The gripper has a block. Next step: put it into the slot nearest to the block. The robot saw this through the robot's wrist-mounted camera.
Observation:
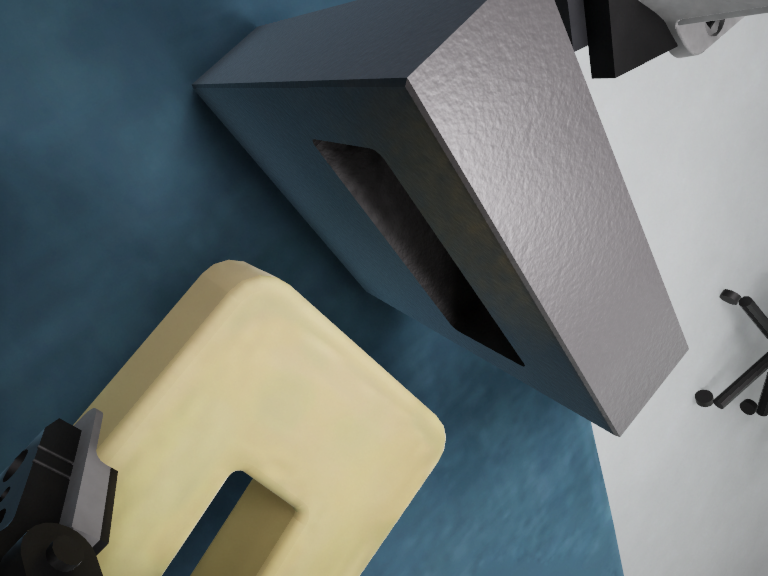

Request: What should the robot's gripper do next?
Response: Swing the block's rear end 4° to the left, pivoting on its leading end. Turn it 7° clockwise, as seen from its rear end. Move the block 1.04 cm toward the viewer. Then guide it straight in.
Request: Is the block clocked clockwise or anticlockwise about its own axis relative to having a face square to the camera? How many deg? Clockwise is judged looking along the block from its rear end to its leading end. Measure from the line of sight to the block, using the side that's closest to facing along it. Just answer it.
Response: 30° clockwise
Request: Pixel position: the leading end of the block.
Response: x=347, y=342
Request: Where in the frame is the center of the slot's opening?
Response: x=424, y=260
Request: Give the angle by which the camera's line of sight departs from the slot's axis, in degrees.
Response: 75
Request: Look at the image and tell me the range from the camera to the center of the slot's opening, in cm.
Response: 13.9 cm
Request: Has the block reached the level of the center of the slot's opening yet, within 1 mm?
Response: No
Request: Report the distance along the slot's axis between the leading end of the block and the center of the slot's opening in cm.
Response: 2.67 cm
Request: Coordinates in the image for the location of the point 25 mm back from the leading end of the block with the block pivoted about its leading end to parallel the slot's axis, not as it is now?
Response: x=276, y=417
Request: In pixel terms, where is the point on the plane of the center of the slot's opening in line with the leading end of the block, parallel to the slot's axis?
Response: x=417, y=268
